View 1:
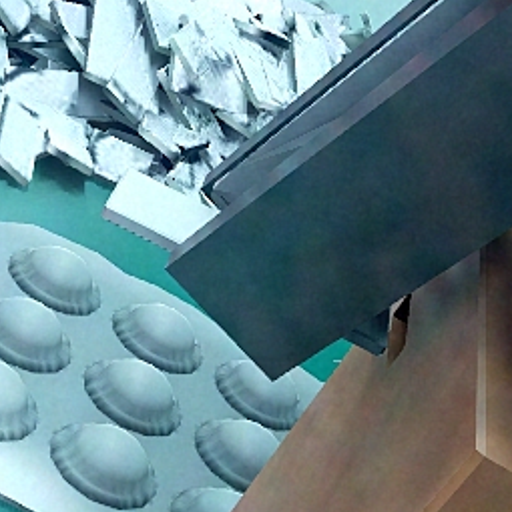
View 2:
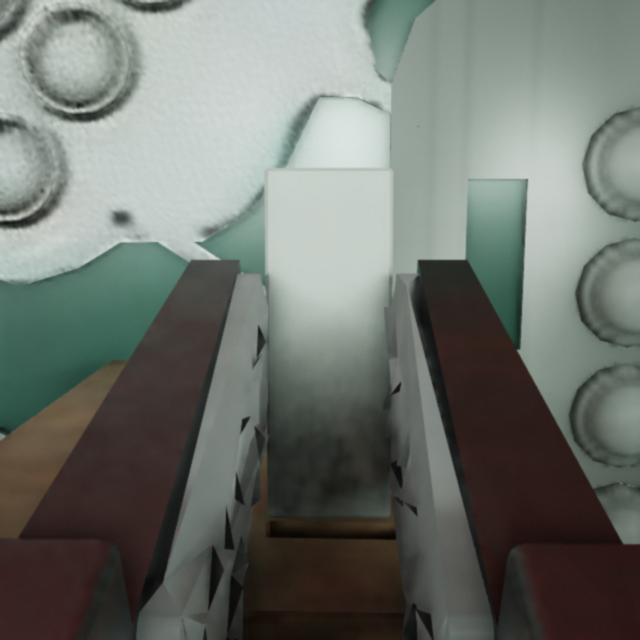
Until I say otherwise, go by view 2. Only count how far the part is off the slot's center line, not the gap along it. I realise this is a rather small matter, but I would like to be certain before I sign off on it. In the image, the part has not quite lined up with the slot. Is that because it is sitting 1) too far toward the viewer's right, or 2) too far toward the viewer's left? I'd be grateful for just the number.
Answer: 2
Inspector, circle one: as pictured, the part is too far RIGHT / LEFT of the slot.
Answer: Left
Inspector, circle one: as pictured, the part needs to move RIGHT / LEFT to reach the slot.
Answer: Right
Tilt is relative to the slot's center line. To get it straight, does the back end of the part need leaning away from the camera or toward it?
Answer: Toward the camera
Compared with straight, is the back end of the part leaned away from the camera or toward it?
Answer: Away from the camera
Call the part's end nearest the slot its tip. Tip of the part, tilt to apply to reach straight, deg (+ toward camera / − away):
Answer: -2.7°
